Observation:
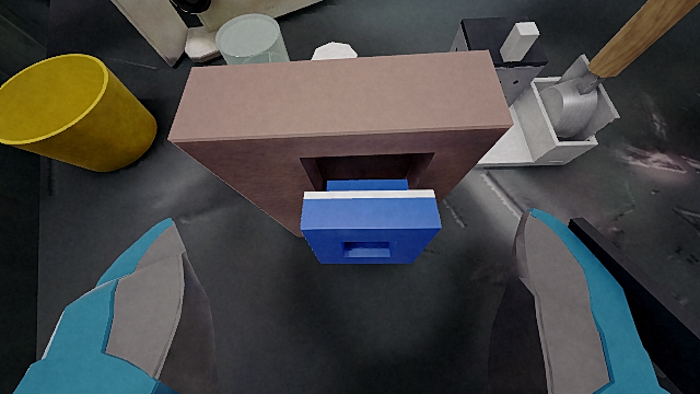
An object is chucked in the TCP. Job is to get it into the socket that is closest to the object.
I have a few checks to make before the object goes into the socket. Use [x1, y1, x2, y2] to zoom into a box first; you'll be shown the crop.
[210, 40, 460, 290]
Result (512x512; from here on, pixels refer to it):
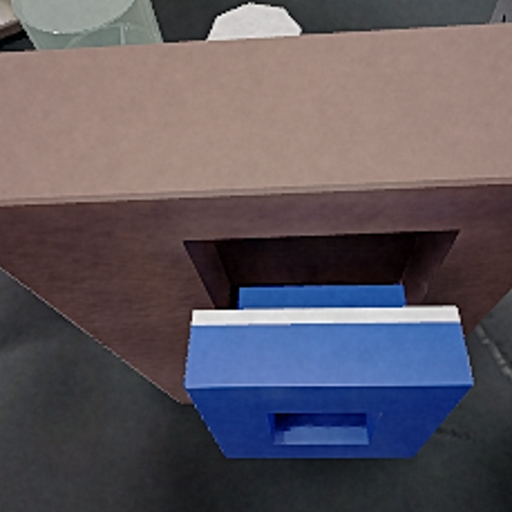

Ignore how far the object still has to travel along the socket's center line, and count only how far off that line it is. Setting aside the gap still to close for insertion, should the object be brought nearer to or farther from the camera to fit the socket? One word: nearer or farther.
nearer

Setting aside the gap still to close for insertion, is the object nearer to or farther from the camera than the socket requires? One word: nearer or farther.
farther

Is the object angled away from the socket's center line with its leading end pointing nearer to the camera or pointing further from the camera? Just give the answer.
further

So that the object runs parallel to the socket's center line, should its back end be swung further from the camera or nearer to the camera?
further

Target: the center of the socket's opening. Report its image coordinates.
(317, 294)

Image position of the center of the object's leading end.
(318, 325)

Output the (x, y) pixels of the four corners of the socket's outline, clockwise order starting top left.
(181, 240), (460, 229), (406, 328), (228, 334)

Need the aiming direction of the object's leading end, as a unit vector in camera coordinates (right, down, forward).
[0.00, -0.86, 0.50]

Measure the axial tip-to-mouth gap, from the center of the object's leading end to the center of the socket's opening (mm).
4.3 mm

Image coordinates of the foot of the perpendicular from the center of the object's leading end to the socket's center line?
(318, 313)

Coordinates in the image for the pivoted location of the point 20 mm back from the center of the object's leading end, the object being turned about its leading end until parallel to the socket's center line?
(322, 418)

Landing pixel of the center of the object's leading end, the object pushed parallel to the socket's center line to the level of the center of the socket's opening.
(317, 307)

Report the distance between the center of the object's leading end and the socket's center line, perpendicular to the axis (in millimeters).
7.2 mm
